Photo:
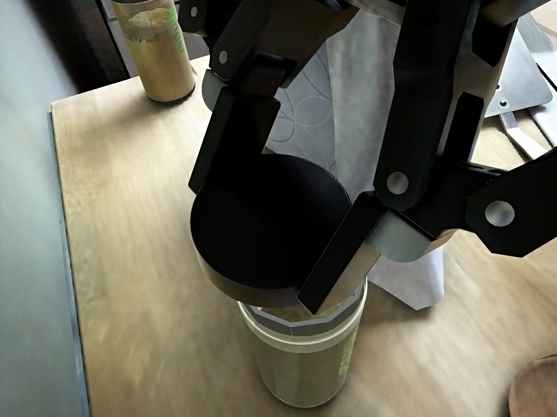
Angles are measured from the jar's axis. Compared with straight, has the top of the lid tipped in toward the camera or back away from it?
It has tipped 2 degrees in toward the camera.

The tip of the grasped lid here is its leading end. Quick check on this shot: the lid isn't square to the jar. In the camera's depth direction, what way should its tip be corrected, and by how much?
Toward the camera, 2°

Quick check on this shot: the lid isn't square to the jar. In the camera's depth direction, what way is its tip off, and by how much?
Away from the camera, 2°

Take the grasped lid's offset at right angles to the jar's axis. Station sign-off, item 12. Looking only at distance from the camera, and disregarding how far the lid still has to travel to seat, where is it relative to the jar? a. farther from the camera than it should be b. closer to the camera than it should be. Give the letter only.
a

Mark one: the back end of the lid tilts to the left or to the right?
right

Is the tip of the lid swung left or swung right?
It's swung left.

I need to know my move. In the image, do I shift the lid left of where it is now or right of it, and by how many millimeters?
Right of it, 7.8 mm

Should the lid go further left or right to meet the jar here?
right
